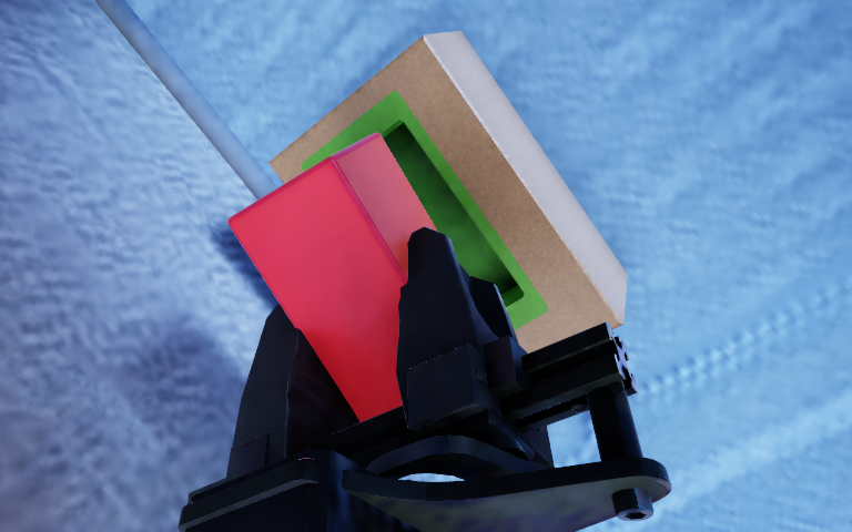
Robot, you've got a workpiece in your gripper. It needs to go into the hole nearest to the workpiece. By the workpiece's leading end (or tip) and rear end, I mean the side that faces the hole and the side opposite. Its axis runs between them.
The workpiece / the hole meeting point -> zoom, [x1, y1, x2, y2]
[150, 0, 670, 520]
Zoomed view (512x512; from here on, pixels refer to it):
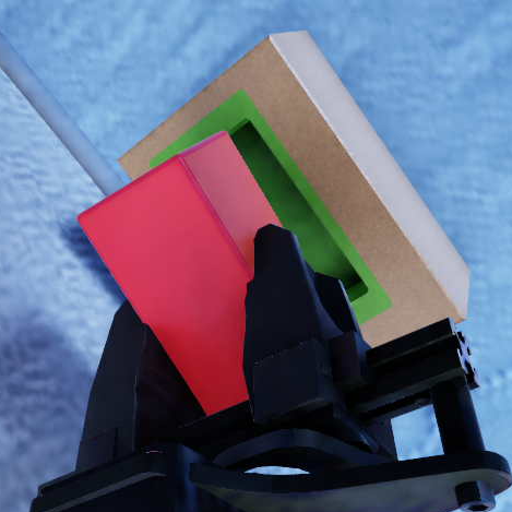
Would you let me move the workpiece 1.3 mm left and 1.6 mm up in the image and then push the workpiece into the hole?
Not yet. That move goes the wrong way. Roll the workpiece 5.8° counterclockwise, as seen from its rear end. Move the workpiece 1.3 mm left and 1.6 mm down in the image. Then slide it straight in.
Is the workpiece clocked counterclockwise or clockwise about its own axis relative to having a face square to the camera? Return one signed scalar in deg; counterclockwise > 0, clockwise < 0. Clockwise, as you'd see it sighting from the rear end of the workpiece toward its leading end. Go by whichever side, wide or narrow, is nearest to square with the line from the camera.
-18.4
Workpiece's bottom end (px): [240, 260]
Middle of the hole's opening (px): [268, 232]
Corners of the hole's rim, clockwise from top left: [170, 175], [247, 116], [370, 291], [288, 338]
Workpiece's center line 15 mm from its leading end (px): [221, 281]
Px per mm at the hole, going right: 3.3
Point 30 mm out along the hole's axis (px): [235, 265]
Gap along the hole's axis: 29.7 mm
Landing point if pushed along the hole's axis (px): [273, 227]
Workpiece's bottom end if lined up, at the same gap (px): [235, 265]
